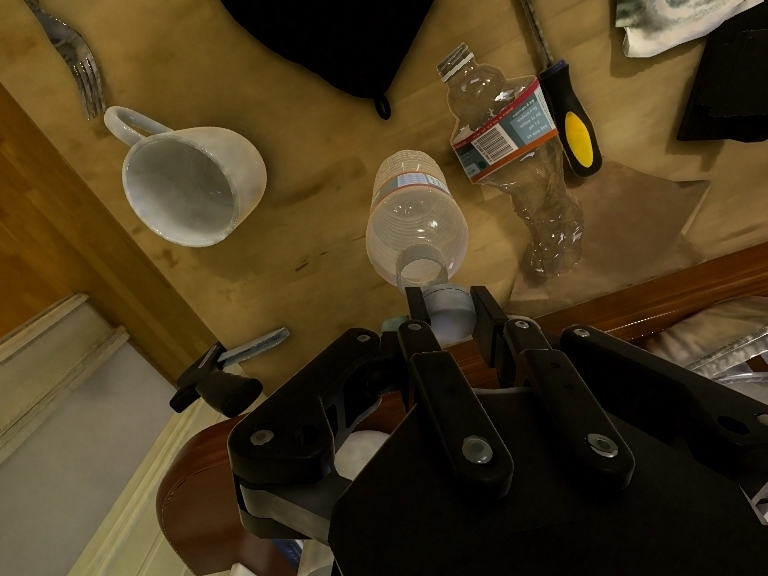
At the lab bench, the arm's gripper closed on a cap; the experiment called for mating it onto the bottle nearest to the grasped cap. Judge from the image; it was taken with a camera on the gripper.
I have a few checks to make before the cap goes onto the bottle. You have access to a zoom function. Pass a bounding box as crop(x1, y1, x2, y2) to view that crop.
crop(360, 200, 510, 350)
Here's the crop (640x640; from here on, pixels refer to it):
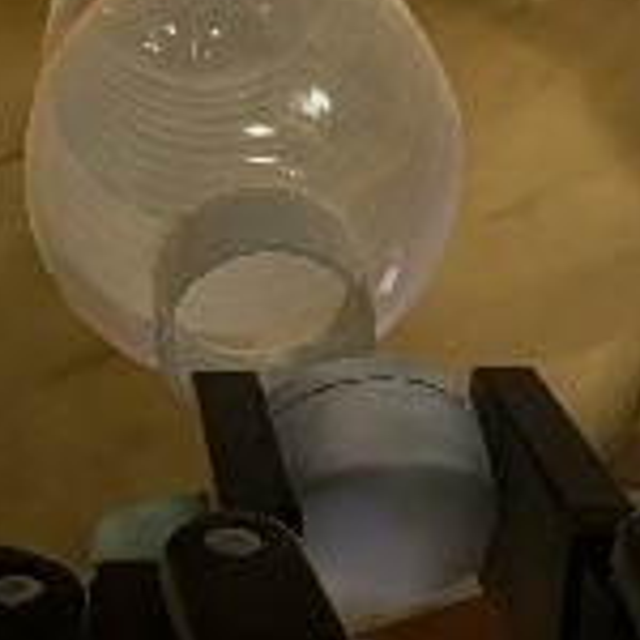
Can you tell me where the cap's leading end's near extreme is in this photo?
(342, 355)
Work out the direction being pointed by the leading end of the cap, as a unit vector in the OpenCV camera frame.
[-0.05, -0.70, 0.71]
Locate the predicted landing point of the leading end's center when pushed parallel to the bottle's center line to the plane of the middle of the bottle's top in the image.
(342, 379)
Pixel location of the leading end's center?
(355, 438)
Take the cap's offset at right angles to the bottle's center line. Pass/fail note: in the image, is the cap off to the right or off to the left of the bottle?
Off to the right
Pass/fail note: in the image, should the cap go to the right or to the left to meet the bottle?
To the left
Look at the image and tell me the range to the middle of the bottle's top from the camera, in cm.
18.1 cm
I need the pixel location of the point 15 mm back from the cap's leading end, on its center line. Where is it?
(379, 543)
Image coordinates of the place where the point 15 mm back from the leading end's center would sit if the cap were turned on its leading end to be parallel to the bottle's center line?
(372, 517)
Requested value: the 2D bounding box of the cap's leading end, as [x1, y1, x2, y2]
[235, 353, 474, 515]
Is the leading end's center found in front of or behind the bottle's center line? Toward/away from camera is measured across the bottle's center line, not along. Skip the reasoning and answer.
Behind
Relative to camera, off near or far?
Far
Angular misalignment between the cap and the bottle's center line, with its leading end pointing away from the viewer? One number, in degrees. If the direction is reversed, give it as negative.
-15
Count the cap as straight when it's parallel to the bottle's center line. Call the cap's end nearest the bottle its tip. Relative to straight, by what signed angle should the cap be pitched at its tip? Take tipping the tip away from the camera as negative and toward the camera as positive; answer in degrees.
-15°
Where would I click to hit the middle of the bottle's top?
(266, 341)
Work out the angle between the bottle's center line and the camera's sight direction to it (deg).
29 deg
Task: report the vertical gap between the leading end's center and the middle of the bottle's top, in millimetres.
13.1 mm
